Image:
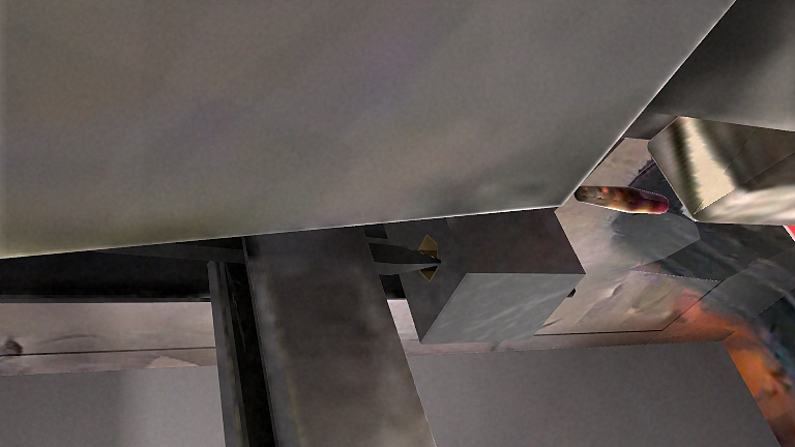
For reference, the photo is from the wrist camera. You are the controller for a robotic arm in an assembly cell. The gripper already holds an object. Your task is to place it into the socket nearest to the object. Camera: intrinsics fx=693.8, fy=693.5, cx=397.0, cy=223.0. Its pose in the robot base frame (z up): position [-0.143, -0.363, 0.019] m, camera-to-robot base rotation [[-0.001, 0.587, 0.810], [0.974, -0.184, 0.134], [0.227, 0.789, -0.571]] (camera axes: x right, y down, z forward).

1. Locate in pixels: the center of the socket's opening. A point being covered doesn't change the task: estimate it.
[428, 258]
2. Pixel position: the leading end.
[440, 262]
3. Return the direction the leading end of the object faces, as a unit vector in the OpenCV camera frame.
[0.80, 0.11, 0.59]
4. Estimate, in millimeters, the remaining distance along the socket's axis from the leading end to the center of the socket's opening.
2 mm
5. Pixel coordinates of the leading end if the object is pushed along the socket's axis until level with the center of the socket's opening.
[446, 262]
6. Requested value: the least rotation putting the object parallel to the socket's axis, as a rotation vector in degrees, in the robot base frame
[4, -1, 12]
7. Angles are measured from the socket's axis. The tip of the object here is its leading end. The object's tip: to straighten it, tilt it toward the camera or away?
Toward, by 12°.
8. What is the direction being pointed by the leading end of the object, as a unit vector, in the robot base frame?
[0.54, 0.84, -0.07]
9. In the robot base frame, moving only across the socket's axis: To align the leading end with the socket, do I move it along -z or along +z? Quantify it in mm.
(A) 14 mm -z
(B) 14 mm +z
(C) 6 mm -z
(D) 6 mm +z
C
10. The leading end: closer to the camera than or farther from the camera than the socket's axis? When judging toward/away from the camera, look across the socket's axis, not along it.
Closer
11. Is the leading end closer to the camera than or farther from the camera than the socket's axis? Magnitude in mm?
Closer, 9 mm
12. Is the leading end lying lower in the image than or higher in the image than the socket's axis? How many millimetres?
Lower, 1 mm
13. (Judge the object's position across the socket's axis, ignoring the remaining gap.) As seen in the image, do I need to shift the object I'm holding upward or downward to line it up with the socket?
upward
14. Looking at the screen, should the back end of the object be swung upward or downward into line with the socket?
downward
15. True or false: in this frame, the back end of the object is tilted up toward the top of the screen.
True
